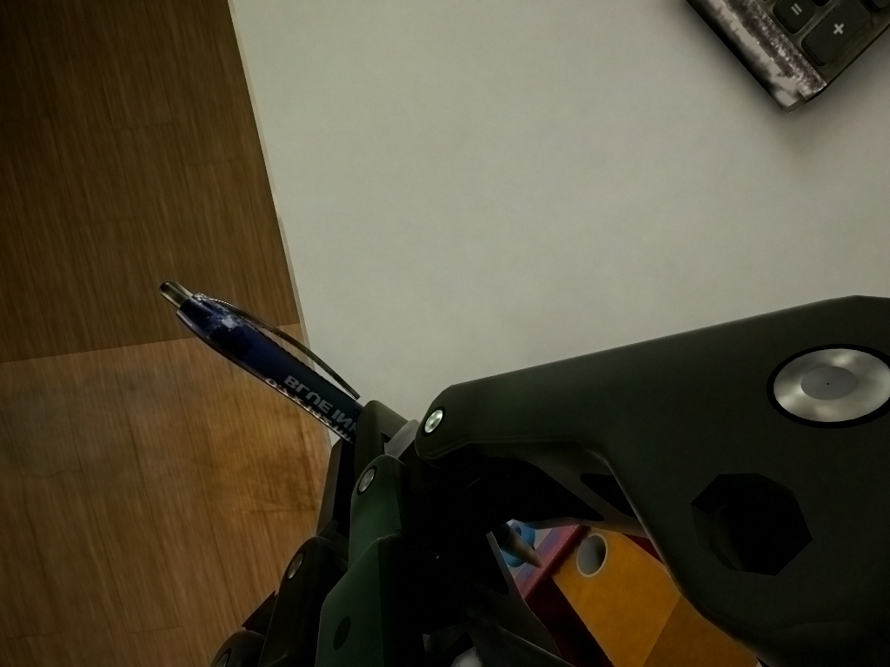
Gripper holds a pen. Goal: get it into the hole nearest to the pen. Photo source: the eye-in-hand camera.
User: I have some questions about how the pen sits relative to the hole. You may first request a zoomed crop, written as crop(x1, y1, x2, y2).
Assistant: crop(440, 477, 630, 667)
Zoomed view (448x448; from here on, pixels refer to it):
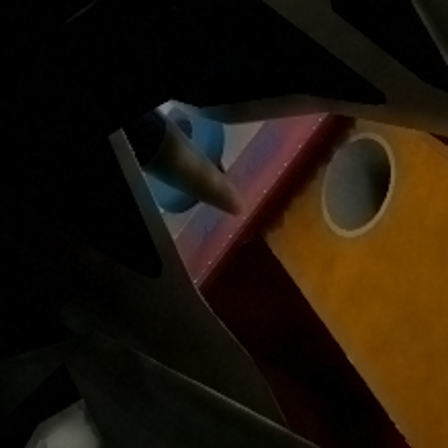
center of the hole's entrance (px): [357, 182]
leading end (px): [239, 207]
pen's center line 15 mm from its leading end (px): [164, 150]
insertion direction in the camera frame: [0.81, 0.58, 0.06]
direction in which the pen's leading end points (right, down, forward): [0.75, 0.64, 0.18]
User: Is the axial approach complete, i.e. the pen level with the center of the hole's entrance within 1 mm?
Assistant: no
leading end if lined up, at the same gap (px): [267, 121]
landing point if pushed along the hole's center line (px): [333, 270]
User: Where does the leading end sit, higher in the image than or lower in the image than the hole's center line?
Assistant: lower
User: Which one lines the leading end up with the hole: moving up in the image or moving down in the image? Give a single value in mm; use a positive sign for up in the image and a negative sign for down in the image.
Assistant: 12.1
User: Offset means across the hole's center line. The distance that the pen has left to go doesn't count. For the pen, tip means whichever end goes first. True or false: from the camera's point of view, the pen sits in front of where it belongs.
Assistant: True
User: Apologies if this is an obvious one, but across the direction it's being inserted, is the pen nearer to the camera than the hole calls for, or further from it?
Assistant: nearer
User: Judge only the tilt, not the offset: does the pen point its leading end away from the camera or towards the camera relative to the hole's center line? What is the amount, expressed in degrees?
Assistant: away, 8°
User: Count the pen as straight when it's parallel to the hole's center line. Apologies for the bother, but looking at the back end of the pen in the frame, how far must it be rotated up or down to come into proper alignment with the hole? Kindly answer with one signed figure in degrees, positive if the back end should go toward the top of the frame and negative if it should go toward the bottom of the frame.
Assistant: -3°
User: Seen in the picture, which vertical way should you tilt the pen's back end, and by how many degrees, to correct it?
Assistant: Down, 3°
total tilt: 8°
